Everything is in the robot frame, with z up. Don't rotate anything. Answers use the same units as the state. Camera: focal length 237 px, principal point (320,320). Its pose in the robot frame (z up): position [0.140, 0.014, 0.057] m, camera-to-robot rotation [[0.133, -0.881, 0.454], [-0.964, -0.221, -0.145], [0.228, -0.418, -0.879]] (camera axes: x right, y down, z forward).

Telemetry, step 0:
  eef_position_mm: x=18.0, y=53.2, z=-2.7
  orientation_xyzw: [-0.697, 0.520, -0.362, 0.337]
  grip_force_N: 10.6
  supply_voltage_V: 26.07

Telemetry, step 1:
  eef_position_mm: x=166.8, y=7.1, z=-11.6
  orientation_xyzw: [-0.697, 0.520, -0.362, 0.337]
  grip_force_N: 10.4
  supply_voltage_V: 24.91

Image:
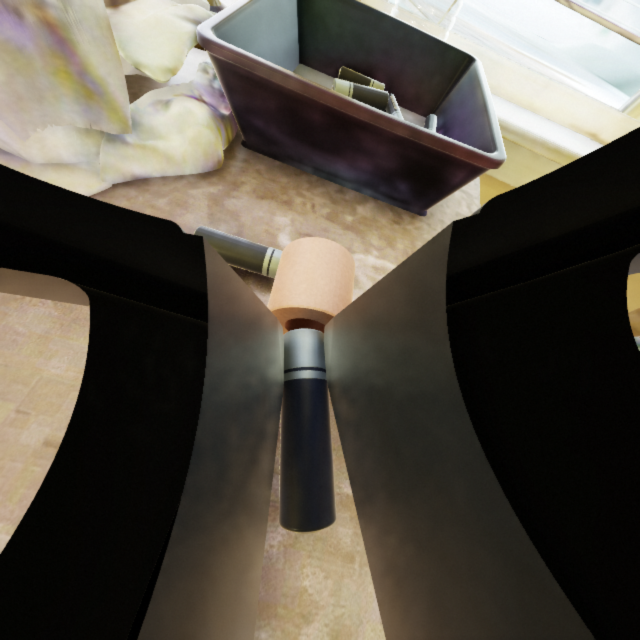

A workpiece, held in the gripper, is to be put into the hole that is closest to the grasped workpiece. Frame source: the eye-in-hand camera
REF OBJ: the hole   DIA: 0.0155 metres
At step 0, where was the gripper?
x=18.0, y=53.2, z=-2.7
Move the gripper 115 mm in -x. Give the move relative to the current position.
x=-115.0, y=0.0, z=0.0
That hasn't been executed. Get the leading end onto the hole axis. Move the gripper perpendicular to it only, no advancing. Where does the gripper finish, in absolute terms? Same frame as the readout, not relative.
x=166.8, y=6.3, z=-13.1
